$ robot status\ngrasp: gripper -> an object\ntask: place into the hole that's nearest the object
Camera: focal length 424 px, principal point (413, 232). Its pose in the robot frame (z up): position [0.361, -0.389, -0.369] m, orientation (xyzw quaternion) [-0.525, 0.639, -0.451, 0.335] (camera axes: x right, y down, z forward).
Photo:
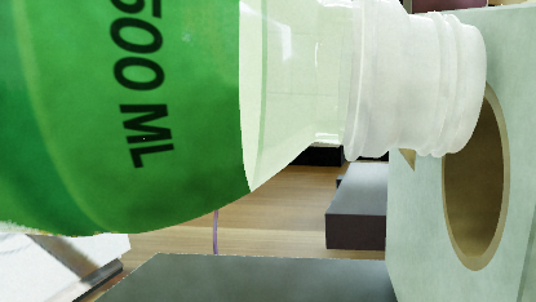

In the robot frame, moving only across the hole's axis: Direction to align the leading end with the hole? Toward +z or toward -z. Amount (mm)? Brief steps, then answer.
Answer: Move toward the bottom of the picture ≈ 17.7 mm, along [-0.16, 0.00, -0.99]
Move further from the camera ≈ -1.0 mm, along [0.99, 0.00, -0.16]
z: 17.7 × -0.99 + -1.0 × -0.16 = -17.4 mm
=> -z, 17.4 mm
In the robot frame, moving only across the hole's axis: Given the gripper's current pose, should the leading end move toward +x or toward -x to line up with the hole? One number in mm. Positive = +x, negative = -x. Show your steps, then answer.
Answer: Move toward the bottom of the picture ≈ 17.7 mm, along [-0.16, 0.00, -0.99]
Move further from the camera ≈ -1.0 mm, along [0.99, 0.00, -0.16]
x: 17.7 × -0.16 + -1.0 × 0.99 = -3.8 mm
=> -3.8
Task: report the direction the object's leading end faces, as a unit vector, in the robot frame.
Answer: [0.00, -1.00, -0.09]
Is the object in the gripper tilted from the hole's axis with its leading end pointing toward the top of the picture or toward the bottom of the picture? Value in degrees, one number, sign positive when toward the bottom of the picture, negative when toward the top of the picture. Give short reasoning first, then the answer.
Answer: Leading end at (461, 92)
50 mm back along its center line: (201, 57)
If it were straight, that would be at (203, 83)
The difference has a component of 26.0 px toward the top of the picture
At about 5.87 px/mm, that's 26.0 / 5.87 = 4.4 mm
Its back end leans asin(4.4 / 50) = 5° that way, so its leading end points toward the bottom of the picture
=> 5
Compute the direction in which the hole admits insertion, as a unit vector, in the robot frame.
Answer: [0.00, -1.00, 0.00]
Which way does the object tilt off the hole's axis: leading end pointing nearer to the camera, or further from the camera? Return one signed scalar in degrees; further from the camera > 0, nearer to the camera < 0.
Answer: 1
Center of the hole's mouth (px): (468, 177)
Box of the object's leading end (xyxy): [442, 26, 487, 153]
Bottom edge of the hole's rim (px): (465, 255)
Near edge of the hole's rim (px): (503, 186)
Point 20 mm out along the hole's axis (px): (377, 178)
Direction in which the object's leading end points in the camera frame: [0.96, 0.04, 0.26]
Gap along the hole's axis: 1.8 mm
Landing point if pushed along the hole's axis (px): (470, 92)
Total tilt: 5 degrees
